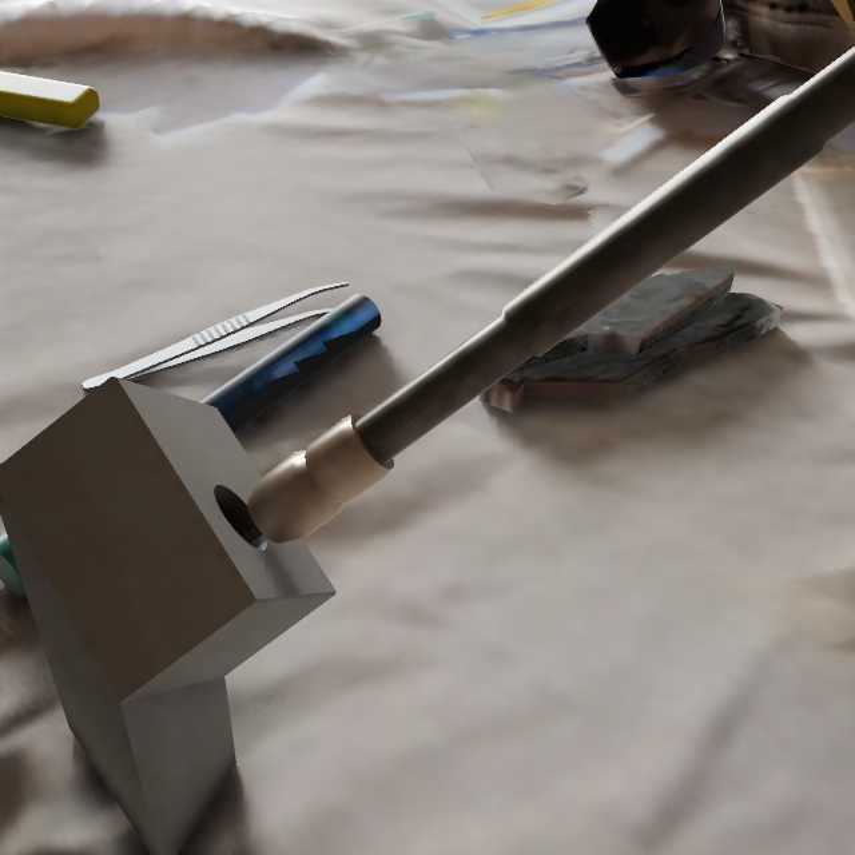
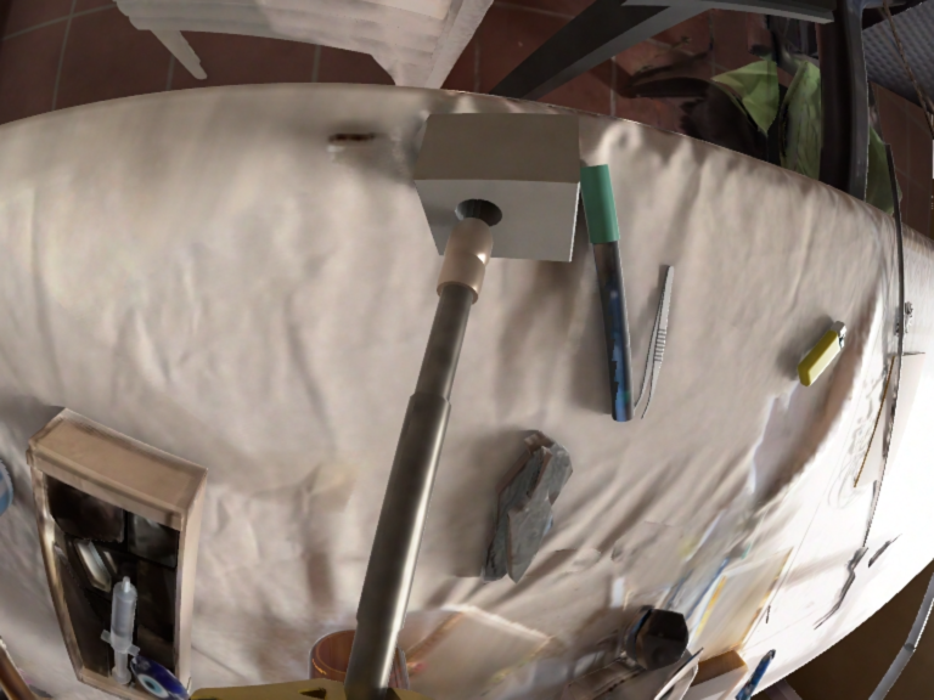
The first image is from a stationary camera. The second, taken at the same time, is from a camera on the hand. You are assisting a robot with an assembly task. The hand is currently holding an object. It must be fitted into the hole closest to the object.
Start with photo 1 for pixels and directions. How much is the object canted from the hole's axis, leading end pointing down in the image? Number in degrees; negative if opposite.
0

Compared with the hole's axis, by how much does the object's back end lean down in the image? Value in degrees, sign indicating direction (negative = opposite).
0

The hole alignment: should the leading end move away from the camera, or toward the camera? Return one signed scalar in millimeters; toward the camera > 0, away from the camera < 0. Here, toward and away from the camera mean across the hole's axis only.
5

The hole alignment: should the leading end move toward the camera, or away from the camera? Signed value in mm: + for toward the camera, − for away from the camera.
5

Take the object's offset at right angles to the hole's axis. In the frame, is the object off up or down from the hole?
down

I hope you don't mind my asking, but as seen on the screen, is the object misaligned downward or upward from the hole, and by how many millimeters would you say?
Downward, 3 mm

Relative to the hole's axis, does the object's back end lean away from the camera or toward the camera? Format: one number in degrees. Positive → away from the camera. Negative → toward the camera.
-8

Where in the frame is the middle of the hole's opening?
(240, 517)

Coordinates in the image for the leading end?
(262, 522)

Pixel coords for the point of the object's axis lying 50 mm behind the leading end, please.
(484, 358)

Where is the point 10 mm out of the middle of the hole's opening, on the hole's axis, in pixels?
(285, 483)

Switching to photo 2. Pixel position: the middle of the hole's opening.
(478, 213)

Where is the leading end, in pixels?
(474, 226)

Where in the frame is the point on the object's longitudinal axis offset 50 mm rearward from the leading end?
(437, 374)

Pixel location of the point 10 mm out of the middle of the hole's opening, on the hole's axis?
(474, 241)

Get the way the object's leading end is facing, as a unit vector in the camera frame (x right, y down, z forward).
[0.19, -0.87, 0.46]

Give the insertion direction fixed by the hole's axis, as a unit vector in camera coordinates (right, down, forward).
[0.13, -0.93, 0.34]

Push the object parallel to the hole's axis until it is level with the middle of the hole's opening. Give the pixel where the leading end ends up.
(474, 224)

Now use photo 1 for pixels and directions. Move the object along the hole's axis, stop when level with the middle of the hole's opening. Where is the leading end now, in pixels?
(257, 526)

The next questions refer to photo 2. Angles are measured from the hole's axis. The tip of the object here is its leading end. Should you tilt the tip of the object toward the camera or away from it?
toward

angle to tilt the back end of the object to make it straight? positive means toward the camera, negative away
-7°

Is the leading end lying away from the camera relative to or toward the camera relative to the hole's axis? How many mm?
away, 5 mm

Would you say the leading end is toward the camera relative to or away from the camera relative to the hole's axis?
away
